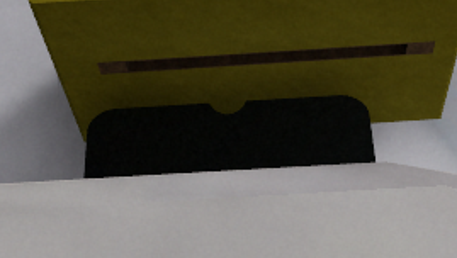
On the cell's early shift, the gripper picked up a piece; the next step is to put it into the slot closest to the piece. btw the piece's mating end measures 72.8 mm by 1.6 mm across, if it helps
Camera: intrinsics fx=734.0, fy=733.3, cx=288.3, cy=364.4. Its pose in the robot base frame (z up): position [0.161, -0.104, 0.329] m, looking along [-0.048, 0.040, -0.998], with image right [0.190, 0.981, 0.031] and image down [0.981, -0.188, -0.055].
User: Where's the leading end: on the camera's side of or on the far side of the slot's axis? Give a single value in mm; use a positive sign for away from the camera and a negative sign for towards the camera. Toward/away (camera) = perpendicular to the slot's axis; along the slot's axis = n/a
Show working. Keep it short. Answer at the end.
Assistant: Leading end at (227, 104), slot at (267, 57)
Gap along the axis ≈ 12.6 mm
Pushed straight in, it lands at (225, 67)
Its miss has a component of 7.2 px away from the camera
Scale that way ≈ 2.88 px/mm
Offset = 7.2 / 2.88 = 2.5 mm
=> 2.5
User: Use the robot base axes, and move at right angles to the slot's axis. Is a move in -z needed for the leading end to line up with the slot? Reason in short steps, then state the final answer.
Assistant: Move right ≈ 11.2 mm, along [0.12, 0.99, 0.00]
Move away from the camera ≈ -2.5 mm, along [0.34, -0.04, -0.94]
z: 11.2 × 0.0 + -2.5 × -0.94 = 2.3 mm
=> No
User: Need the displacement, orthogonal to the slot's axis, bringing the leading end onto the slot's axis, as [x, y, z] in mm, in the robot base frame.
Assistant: [0.5, 11.2, 2.4]
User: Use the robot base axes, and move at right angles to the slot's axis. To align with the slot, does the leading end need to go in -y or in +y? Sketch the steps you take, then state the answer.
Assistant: Move right ≈ 11.2 mm, along [0.12, 0.99, 0.00]
Move away from the camera ≈ -2.5 mm, along [0.34, -0.04, -0.94]
y: 11.2 × 0.99 + -2.5 × -0.04 = 11.2 mm
=> +y
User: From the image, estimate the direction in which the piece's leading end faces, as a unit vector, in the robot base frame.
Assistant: [-0.92, 0.13, -0.36]
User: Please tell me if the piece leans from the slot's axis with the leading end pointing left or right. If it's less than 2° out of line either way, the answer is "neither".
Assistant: neither
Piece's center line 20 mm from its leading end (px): (229, 165)
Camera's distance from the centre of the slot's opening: 21.2 cm
